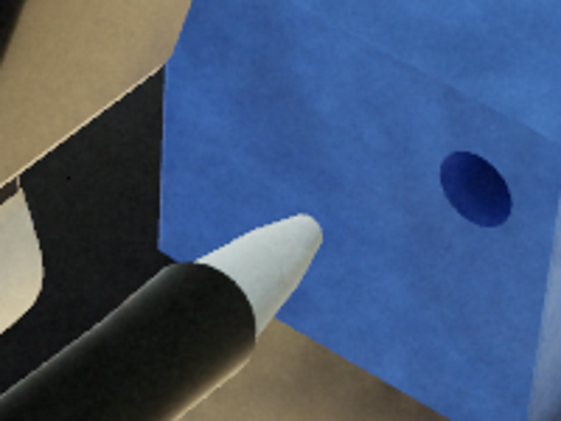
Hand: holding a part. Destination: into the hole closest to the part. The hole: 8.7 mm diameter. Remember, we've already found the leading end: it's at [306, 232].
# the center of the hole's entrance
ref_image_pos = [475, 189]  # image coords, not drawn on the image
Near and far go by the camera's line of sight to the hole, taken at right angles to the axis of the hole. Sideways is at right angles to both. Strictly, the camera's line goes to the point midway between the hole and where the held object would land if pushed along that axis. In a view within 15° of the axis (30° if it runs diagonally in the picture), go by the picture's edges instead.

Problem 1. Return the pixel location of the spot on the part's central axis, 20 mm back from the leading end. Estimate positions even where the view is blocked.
[189, 328]
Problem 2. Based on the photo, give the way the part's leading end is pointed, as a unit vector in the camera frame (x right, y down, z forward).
[0.47, -0.38, 0.80]
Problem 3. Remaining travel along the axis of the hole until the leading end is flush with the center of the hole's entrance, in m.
0.018 m
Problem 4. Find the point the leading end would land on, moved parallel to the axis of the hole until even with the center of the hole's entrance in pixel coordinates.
[420, 136]
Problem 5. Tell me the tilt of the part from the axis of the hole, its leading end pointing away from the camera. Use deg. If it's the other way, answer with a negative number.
10
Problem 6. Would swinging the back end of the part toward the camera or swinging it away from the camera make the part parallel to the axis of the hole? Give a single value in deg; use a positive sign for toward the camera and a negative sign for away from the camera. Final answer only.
-10
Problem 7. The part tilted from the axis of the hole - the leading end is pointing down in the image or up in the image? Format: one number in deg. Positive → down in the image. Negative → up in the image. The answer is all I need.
0
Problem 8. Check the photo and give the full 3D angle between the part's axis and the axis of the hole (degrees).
10 degrees
